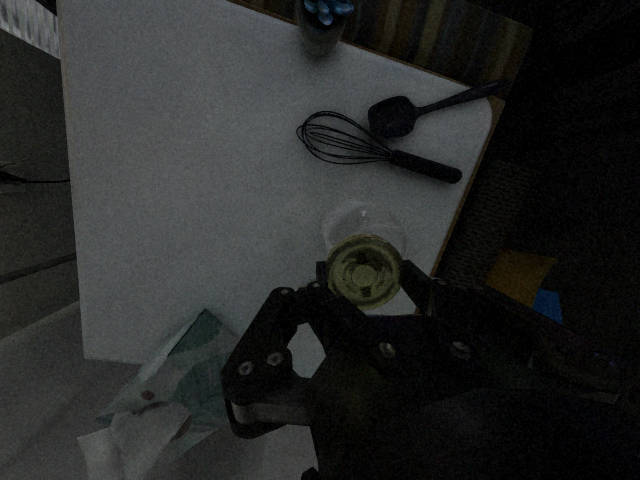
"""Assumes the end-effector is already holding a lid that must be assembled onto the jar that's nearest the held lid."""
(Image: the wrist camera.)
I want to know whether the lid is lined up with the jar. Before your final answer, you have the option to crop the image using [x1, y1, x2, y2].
[250, 150, 440, 340]
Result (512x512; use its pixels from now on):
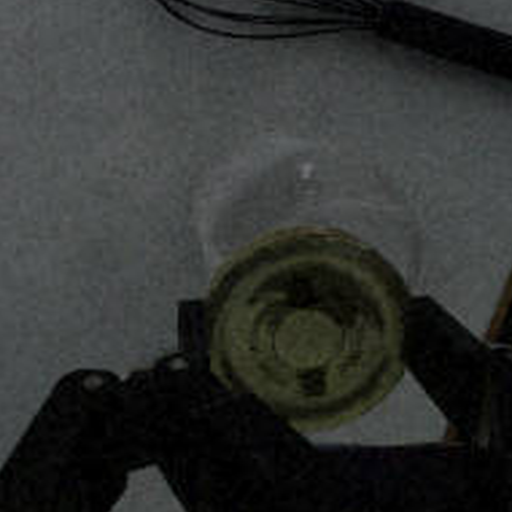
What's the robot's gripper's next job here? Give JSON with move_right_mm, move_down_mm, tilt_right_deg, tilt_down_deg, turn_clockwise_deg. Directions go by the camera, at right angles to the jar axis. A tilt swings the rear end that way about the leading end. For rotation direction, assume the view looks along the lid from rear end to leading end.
{"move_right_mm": 19.2, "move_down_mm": -9.0, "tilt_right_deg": 4, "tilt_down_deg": -2, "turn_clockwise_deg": 0}
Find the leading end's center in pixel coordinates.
(299, 324)
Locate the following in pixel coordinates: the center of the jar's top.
(356, 291)
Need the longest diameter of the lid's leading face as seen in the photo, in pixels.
209 px
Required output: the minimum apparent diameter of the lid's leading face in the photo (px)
186 px
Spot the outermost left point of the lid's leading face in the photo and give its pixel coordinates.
(196, 324)
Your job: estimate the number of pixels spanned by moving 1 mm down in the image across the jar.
2.9
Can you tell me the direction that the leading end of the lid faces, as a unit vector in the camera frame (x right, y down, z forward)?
[-0.01, -0.29, 0.96]
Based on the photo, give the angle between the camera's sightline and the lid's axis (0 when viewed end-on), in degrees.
28.5°
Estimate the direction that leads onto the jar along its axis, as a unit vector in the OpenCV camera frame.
[-0.08, -0.26, 0.96]
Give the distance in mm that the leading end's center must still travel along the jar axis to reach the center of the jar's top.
4.1 mm
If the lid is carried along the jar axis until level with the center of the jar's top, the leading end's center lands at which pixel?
(296, 319)
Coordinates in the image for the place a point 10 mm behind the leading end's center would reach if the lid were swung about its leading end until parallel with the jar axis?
(309, 338)
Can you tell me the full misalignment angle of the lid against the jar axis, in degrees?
3.9°
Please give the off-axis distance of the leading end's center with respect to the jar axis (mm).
21.2 mm
